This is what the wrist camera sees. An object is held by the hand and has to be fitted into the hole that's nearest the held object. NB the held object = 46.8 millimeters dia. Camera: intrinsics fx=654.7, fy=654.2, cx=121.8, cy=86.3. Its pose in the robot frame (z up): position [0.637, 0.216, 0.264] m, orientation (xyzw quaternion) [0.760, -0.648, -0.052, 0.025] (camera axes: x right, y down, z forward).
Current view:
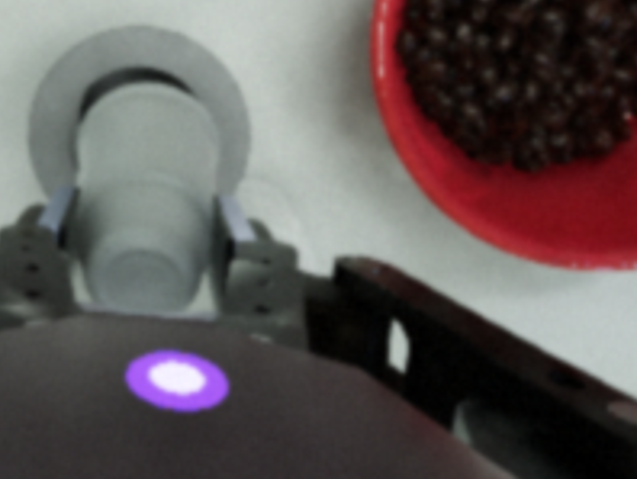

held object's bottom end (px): [147, 147]
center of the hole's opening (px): [138, 138]
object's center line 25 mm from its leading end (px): [146, 184]
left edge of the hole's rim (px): [66, 137]
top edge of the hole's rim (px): [138, 66]
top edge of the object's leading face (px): [147, 80]
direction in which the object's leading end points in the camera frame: [0.06, -0.36, 0.93]
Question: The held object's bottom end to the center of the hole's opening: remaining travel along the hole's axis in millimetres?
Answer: Hard to tell when looking along the axis: about 0 to 22 mm. A look from the side would settle it.
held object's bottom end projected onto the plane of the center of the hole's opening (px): [148, 140]
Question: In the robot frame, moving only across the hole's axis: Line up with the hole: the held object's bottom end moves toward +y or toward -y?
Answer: +y
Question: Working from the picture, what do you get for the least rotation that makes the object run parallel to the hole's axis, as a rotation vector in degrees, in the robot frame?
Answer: [-2, 15, 0]
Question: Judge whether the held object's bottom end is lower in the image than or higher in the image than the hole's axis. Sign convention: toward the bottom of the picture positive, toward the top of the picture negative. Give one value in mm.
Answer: 0.9
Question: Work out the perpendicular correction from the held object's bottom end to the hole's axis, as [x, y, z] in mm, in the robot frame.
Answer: [0.3, 3.5, 0.0]
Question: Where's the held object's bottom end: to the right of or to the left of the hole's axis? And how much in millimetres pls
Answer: right, 3.4 mm
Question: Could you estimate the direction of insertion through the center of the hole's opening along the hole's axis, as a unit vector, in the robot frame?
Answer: [0.00, 0.00, -1.00]
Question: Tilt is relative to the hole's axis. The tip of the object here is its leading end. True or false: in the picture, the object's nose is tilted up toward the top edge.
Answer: True
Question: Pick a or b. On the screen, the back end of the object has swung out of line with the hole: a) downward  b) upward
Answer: a
